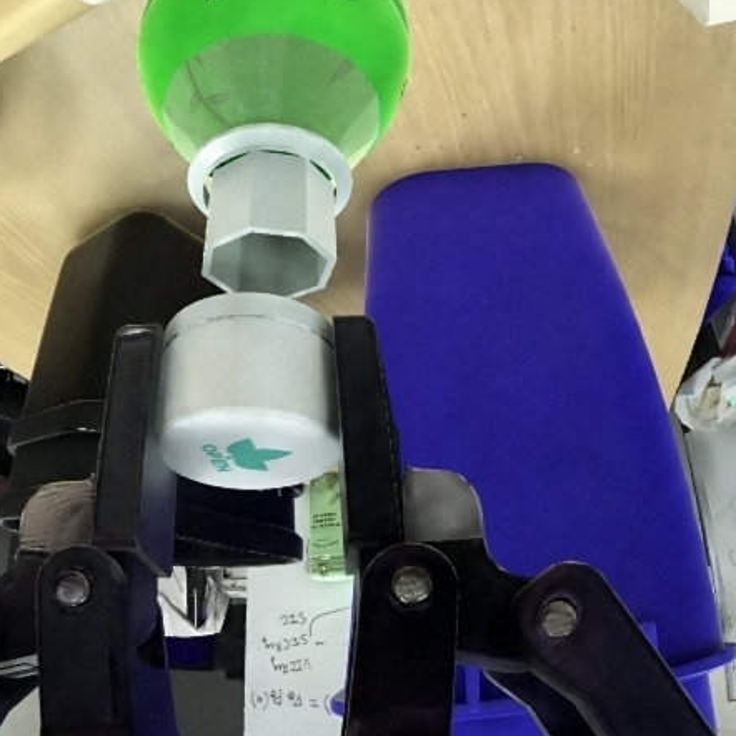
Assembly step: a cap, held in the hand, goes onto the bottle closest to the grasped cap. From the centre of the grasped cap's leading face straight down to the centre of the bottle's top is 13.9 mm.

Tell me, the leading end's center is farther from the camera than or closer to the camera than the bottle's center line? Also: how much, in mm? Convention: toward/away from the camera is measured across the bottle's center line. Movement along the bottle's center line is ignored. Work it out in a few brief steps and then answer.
Leading end at (250, 345), bottle at (267, 267)
Gap along the axis ≈ 13.9 mm
Pushed straight on, it lands at (253, 277)
Its miss has a component of 10.1 px farther from the camera
Scale that way ≈ 3.0 px/mm
Offset = 10.1 / 3.0 = 3.4 mm
=> farther, 3.4 mm
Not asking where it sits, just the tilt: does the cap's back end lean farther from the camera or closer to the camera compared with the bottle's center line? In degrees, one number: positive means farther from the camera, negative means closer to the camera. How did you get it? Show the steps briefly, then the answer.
Leading end at (250, 345)
20 mm back along its center line: (248, 452)
If it were straight, that would be at (246, 458)
The difference has a component of 4.9 px closer to the camera
At about 1.77 px/mm, that's 4.9 / 1.77 = 2.8 mm
Its back end leans asin(2.8 / 20) = 8° that way, so its leading end points farther from the camera
=> -8
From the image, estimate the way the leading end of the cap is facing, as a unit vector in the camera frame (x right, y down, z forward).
[-0.01, -0.73, 0.68]
